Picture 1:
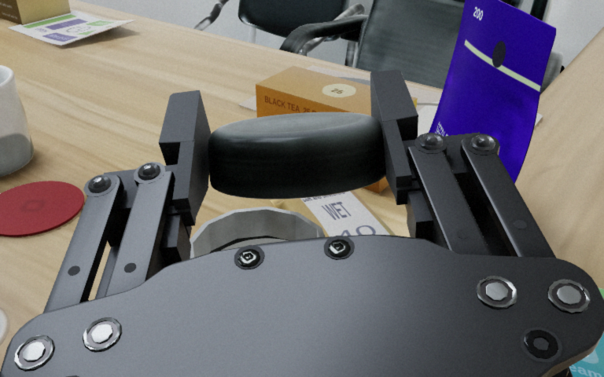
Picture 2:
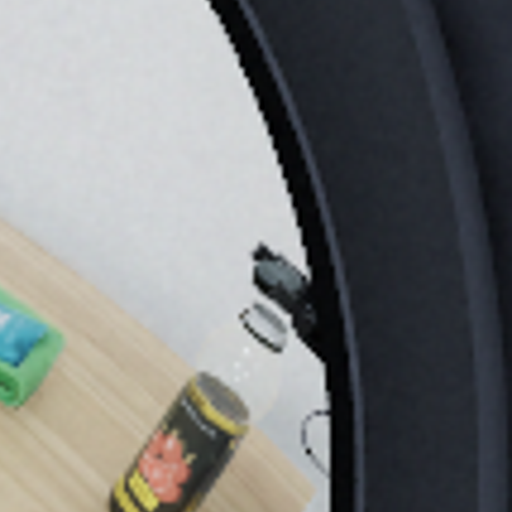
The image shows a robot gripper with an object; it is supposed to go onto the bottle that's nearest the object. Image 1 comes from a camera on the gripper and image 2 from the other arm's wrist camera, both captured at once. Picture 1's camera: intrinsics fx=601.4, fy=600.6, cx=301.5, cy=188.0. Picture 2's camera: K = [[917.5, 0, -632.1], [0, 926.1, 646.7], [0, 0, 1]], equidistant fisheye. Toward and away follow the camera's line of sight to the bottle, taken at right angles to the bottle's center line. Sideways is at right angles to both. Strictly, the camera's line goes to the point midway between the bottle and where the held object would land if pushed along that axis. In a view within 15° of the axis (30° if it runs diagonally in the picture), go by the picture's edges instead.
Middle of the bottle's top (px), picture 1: [257, 246]
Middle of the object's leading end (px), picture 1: [299, 176]
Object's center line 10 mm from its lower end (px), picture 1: [296, 134]
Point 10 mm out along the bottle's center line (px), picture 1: [256, 212]
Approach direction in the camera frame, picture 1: [0.00, 0.85, 0.53]
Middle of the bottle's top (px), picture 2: [270, 317]
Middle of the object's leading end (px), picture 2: [275, 288]
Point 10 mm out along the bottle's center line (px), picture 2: [276, 307]
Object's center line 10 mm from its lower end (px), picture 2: [278, 277]
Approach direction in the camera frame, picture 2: [0.05, 0.56, 0.82]
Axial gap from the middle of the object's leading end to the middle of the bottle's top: 18.9 mm
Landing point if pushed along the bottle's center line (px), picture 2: [264, 309]
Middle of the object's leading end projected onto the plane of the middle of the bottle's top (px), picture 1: [299, 240]
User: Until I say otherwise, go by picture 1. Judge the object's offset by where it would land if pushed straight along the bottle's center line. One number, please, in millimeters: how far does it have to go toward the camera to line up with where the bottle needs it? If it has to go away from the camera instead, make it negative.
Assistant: +1.7 mm
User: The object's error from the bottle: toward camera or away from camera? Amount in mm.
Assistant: Away from camera, 1.7 mm.
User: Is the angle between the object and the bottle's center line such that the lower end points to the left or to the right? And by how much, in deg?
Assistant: Right, 3°
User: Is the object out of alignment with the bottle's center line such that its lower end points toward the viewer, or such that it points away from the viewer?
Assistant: Toward
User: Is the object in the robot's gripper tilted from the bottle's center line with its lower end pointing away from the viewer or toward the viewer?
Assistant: Toward
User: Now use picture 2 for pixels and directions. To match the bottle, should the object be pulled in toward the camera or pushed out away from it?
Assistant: Pulled in
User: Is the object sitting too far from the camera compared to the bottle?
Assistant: Yes
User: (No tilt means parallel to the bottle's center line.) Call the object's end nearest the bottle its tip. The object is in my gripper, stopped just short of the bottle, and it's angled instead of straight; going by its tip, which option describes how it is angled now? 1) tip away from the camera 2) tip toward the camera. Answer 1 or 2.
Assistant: 1
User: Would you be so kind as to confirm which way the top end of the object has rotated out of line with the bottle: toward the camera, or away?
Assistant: Toward
